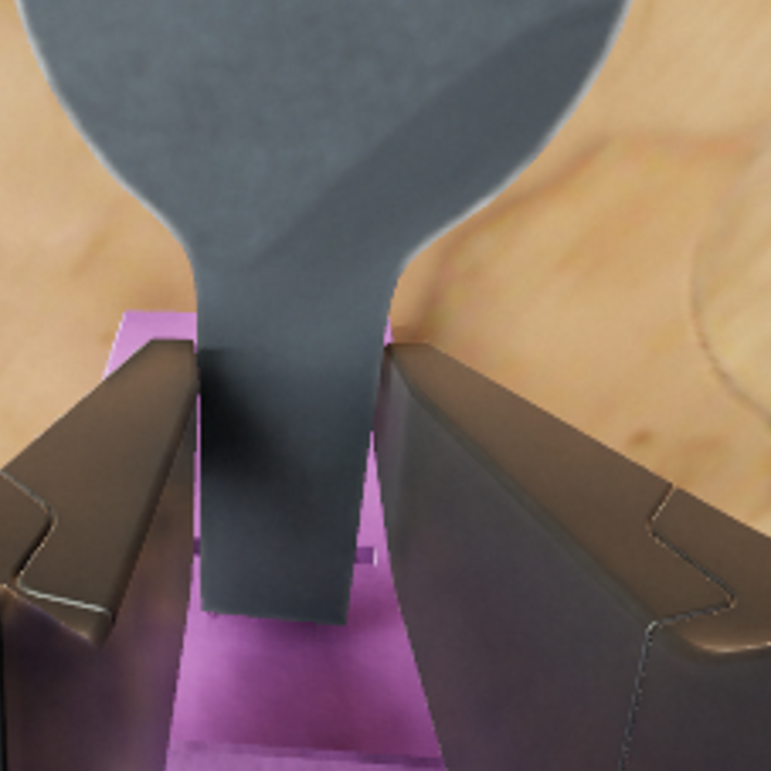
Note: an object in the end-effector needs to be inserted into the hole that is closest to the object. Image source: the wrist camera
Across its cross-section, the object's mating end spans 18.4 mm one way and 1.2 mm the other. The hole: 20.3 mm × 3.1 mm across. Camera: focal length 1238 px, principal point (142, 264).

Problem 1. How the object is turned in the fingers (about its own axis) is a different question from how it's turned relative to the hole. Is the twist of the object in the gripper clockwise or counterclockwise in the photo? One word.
clockwise
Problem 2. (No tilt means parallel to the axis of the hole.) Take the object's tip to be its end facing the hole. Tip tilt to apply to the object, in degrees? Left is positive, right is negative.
-2°
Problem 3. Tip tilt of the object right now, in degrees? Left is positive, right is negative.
+2°
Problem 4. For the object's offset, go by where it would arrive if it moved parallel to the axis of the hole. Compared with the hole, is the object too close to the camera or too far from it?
Too close
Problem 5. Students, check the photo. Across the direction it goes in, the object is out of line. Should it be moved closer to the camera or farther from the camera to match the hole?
Farther
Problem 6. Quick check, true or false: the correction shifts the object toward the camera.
False
